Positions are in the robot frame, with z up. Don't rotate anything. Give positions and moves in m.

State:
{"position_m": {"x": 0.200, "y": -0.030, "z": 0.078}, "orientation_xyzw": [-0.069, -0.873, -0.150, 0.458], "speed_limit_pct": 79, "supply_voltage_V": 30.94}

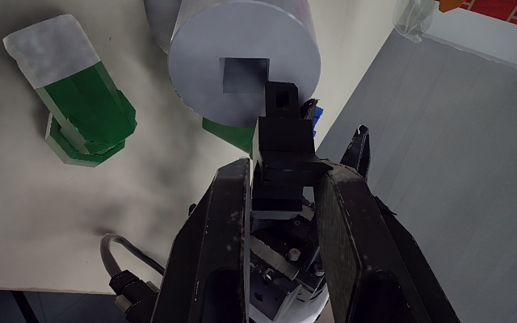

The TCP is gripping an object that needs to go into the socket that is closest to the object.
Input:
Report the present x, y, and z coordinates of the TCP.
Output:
{"x": 0.200, "y": -0.030, "z": 0.078}
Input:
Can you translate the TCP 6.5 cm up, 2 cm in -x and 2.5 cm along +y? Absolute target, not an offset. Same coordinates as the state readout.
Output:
{"x": 0.180, "y": -0.005, "z": 0.143}
